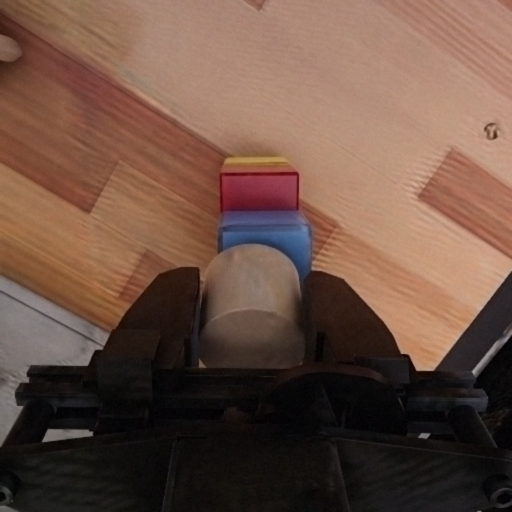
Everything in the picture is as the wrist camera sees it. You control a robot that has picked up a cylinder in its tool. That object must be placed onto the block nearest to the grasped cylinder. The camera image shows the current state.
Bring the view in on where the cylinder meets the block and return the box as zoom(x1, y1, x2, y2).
zoom(170, 200, 370, 400)
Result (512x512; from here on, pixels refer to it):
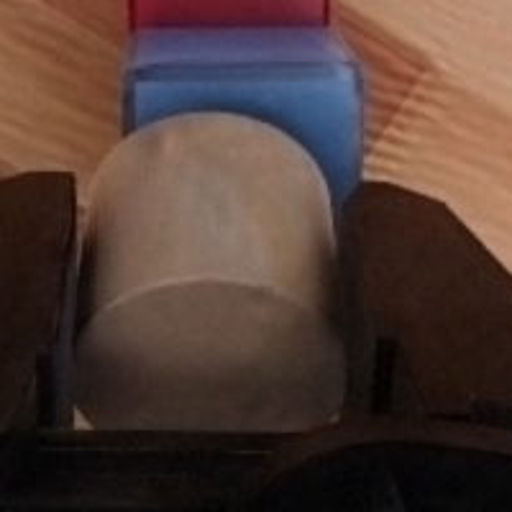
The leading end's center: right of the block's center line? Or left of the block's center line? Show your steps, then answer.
Leading end at (208, 208), block at (243, 180)
Gap along the axis ≈ 6.1 mm
Pushed straight on, it lands at (207, 193)
Its miss has a component of 37.3 px left
Scale that way ≈ 7.96 px/mm
Offset = 37.3 / 7.96 = 4.7 mm
So: Left
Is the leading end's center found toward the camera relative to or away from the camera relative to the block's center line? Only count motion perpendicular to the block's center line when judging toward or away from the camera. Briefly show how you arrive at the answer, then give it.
Leading end at (208, 208), block at (243, 180)
Gap along the axis ≈ 6.1 mm
Pushed straight on, it lands at (207, 193)
Its miss has a component of 8.2 px away from the camera
Scale that way ≈ 7.62 px/mm
Offset = 8.2 / 7.62 = 1.1 mm
So: Away
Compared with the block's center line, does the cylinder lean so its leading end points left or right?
Right
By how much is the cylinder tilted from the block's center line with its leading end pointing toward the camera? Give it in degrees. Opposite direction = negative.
21
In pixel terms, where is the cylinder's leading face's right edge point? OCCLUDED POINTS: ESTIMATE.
(329, 198)
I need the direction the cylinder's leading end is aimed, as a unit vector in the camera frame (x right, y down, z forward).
[-0.01, -0.59, 0.81]
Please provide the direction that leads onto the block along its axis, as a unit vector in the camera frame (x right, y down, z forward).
[-0.03, -0.26, 0.97]
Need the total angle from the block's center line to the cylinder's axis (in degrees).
21°
